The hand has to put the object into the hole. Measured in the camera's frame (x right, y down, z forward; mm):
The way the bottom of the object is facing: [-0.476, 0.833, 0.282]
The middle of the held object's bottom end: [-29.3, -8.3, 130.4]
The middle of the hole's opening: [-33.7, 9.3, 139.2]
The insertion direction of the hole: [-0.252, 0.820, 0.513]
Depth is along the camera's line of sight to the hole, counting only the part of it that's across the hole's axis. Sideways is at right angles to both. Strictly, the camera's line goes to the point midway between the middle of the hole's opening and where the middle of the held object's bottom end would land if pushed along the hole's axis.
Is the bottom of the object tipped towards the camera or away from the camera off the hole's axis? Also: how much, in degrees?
11° towards
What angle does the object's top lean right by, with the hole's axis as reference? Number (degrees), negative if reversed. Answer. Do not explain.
15
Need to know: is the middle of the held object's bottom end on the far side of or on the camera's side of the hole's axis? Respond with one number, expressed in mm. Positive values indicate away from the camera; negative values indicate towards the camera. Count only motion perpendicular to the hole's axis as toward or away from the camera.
2.0
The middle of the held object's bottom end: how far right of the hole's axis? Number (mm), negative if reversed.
-0.5
